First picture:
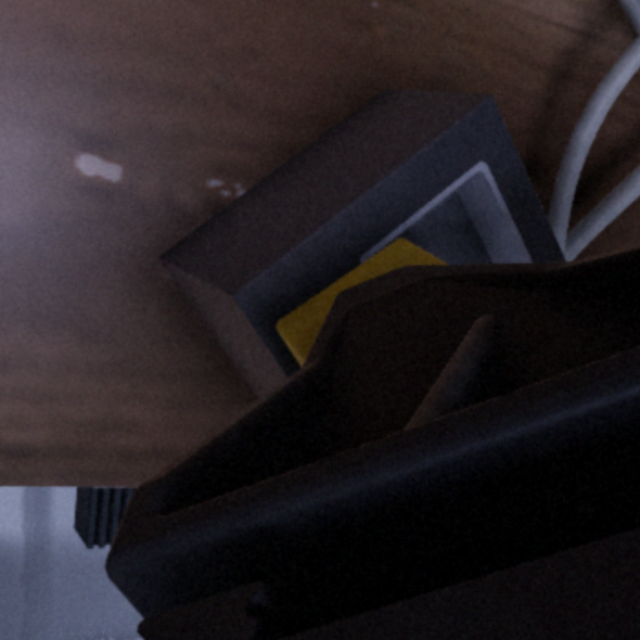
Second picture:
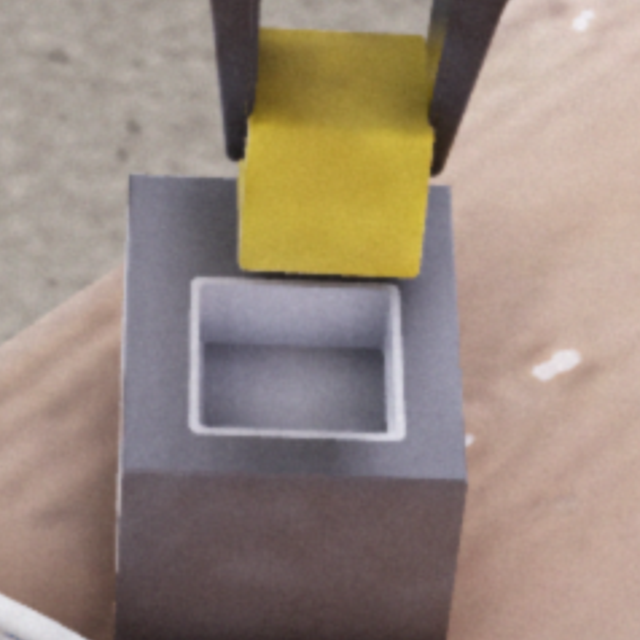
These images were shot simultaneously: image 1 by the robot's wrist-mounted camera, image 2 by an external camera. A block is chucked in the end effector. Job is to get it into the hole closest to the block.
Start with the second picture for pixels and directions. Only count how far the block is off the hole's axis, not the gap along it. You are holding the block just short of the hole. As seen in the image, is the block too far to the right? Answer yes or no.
Yes

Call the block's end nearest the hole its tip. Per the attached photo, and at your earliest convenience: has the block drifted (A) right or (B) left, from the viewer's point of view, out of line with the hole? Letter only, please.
A

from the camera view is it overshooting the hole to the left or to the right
to the right

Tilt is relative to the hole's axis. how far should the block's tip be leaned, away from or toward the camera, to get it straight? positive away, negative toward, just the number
+9.1°

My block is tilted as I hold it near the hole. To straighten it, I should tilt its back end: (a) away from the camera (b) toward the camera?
b

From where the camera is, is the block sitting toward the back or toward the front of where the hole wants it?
back
